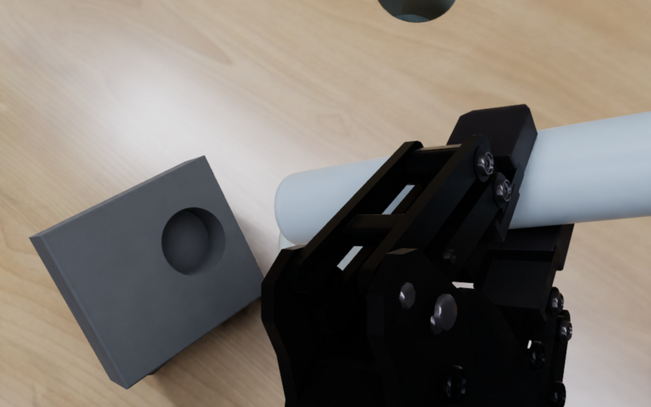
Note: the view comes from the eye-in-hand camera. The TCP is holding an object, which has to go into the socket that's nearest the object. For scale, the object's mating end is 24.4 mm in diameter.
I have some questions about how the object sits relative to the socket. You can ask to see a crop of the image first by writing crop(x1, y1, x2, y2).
crop(80, 90, 370, 380)
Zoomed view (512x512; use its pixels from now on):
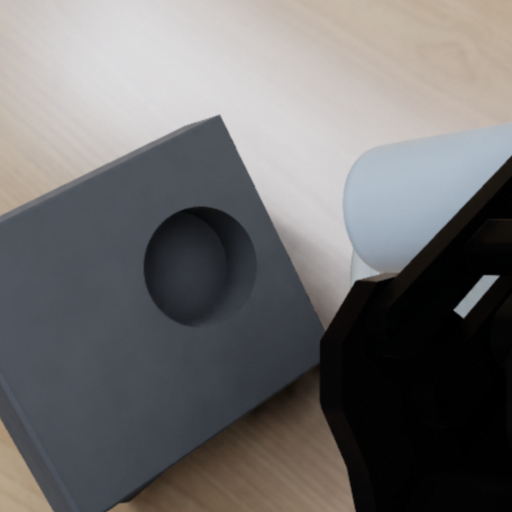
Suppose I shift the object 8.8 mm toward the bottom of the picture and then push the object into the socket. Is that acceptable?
No. Swing the object's tail end 17° nearer to the camera, pivoting on its leading end. Then make that move, and push it straight in.
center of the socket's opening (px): (202, 266)
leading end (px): (382, 211)
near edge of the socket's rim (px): (143, 271)
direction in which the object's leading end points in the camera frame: [-0.80, 0.11, 0.59]
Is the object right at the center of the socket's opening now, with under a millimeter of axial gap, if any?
no
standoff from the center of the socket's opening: 83.7 mm
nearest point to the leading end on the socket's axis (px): (386, 258)
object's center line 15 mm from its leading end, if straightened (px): (429, 206)
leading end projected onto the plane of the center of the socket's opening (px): (199, 231)
